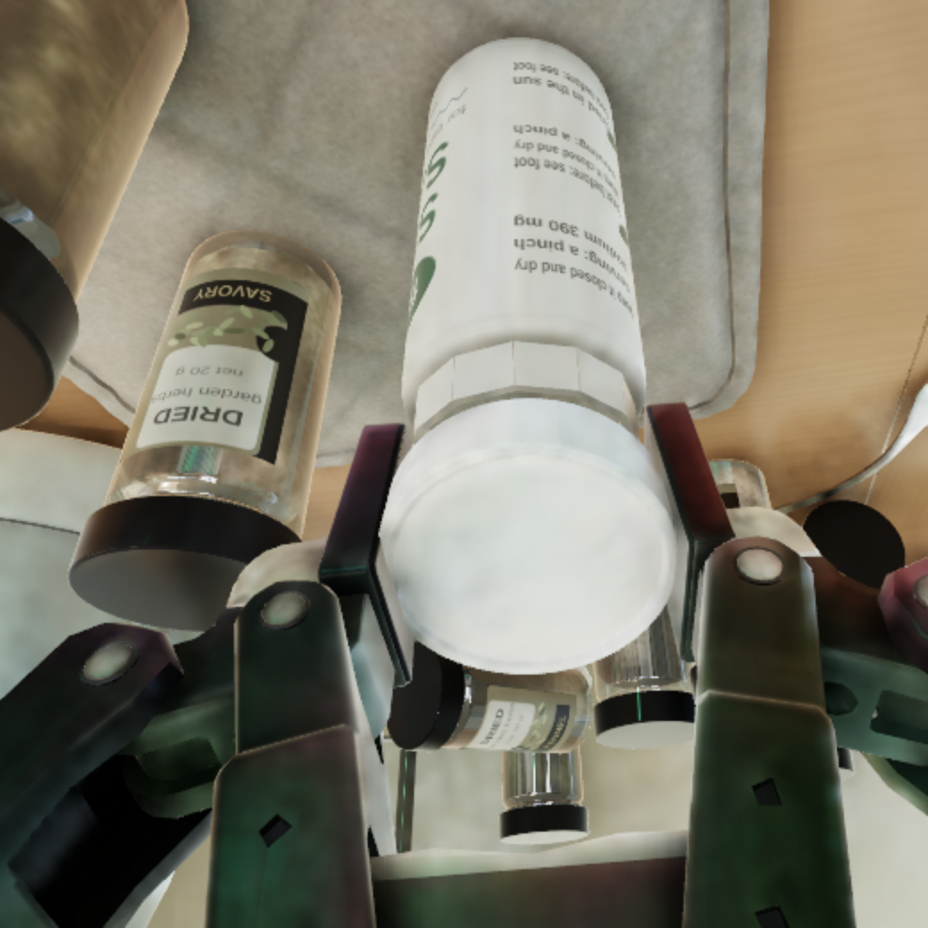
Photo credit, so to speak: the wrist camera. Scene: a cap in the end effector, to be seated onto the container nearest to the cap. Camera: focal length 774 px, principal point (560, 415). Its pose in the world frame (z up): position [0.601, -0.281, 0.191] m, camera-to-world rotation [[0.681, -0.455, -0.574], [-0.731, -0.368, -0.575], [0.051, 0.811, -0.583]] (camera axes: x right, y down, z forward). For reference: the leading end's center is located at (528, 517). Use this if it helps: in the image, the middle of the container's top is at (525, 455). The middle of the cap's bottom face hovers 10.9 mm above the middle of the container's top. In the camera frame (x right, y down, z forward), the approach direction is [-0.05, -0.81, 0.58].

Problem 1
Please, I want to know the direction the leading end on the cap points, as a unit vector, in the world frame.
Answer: [-0.29, -0.27, -0.92]
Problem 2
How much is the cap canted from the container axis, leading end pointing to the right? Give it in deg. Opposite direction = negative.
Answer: 0.3
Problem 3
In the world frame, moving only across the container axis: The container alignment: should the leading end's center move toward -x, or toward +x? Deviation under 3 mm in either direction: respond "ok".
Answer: ok
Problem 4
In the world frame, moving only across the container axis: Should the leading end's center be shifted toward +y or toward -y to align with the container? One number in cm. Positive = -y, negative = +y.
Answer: -0.05
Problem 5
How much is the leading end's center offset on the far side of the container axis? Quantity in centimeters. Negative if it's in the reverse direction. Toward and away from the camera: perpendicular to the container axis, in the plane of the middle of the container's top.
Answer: 0.04
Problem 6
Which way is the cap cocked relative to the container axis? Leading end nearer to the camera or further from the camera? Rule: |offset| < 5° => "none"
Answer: further
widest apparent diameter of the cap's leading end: 279 px
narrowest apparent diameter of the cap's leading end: 219 px
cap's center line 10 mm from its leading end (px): (529, 562)
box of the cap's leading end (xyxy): [387, 397, 666, 617]
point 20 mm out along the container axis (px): (528, 573)
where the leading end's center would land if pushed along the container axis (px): (527, 456)
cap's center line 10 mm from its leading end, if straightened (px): (530, 579)
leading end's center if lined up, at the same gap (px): (527, 516)
